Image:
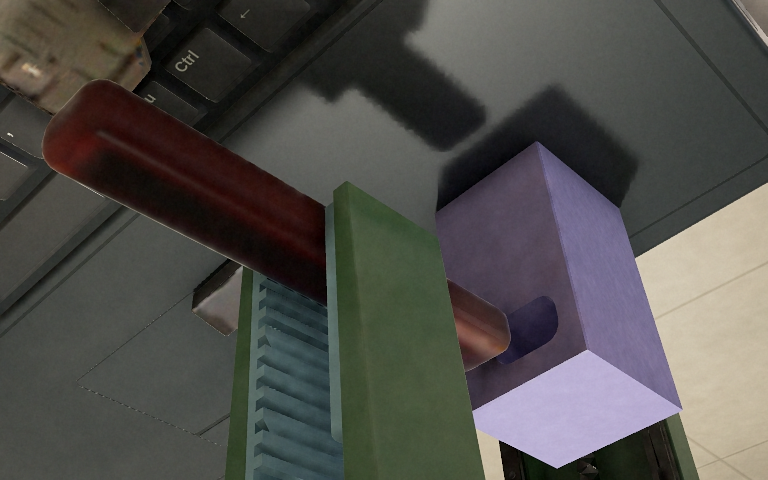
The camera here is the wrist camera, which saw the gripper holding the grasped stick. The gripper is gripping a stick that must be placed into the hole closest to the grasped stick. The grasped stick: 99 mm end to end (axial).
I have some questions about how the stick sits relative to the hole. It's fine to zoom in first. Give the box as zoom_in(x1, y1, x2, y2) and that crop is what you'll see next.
zoom_in(430, 240, 630, 440)
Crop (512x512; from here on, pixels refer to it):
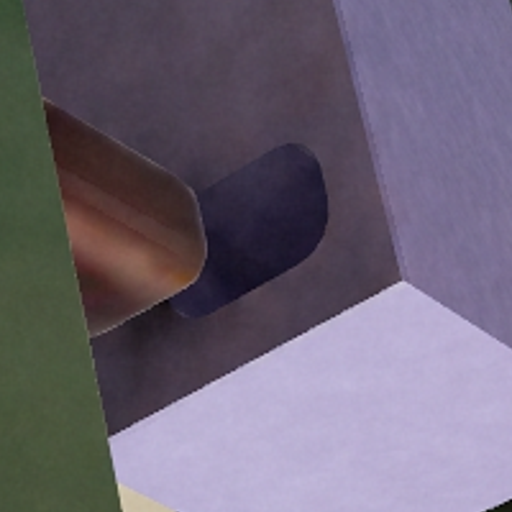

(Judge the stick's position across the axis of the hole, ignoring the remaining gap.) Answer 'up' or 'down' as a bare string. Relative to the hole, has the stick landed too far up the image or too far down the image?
down

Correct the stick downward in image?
No

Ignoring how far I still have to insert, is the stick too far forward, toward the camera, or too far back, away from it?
It's too far back.

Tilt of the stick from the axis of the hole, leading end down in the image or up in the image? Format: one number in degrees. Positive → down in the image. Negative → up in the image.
-1.0

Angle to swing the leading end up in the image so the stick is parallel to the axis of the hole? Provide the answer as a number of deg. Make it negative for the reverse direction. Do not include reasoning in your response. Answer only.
-1.0

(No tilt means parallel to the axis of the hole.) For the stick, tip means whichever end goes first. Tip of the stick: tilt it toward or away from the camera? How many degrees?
Toward, 1.6°

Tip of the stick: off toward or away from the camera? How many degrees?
Away, 1.6°

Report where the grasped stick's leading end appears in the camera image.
x=148, y=271

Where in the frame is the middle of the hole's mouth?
x=242, y=230

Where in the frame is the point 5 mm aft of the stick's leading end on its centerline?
x=109, y=249

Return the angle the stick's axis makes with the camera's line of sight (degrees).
46.0°

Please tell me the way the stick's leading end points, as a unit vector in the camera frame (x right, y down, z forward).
[0.71, 0.42, 0.57]

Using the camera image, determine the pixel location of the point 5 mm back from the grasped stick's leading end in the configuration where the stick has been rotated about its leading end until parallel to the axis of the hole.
x=108, y=248

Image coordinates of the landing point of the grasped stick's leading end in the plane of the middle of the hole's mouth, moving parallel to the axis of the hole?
x=176, y=287

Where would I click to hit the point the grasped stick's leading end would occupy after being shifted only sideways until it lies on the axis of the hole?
x=213, y=213
